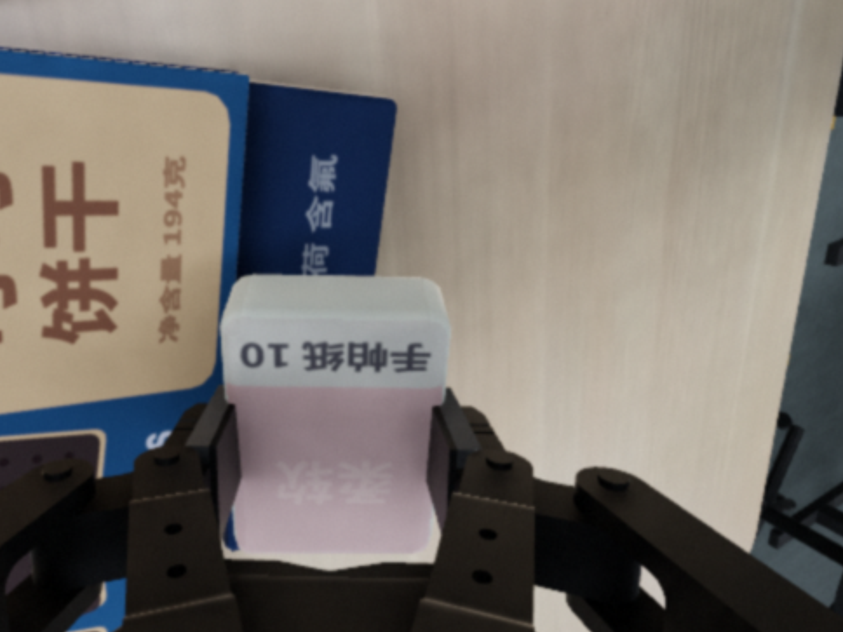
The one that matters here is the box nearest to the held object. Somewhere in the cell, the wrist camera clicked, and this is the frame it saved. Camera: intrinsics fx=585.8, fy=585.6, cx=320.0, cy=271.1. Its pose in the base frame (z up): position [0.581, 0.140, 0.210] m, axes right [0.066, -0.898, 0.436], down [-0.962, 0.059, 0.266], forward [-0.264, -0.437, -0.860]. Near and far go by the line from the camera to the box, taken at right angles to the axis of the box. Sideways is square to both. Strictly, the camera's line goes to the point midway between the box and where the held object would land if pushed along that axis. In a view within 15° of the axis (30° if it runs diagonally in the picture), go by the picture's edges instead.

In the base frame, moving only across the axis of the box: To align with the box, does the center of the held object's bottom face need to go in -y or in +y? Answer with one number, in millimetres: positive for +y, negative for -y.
-11
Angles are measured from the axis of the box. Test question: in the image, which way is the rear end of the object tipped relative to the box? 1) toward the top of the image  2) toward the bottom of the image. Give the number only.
2
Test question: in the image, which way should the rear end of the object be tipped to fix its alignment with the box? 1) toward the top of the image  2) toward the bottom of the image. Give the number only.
1
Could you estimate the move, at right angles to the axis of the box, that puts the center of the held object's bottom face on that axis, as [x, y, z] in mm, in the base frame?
[0.6, -10.7, 0.0]
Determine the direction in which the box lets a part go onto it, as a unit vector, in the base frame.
[0.00, 0.00, -1.00]
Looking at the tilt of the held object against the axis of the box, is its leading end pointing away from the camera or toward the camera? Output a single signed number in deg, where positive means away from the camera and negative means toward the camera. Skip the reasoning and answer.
13
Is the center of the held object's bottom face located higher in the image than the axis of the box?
no
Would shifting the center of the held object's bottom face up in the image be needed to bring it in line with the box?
yes
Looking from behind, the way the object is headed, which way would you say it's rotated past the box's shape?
Counterclockwise.
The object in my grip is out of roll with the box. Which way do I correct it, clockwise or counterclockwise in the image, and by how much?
Clockwise, by 5°.
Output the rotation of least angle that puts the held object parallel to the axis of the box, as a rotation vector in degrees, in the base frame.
[26, 10, 0]
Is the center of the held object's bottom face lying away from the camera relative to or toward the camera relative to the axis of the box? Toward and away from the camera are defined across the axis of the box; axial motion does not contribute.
toward
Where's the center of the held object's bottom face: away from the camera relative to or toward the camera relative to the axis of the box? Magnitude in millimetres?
toward, 7 mm
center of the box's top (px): (309, 335)
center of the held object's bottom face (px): (335, 393)
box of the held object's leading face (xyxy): [235, 271, 441, 495]
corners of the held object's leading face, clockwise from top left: (235, 271), (441, 275), (418, 495), (248, 491)
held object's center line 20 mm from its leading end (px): (335, 442)
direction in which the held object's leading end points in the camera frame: [0.02, -0.42, 0.91]
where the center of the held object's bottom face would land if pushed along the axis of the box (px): (281, 340)
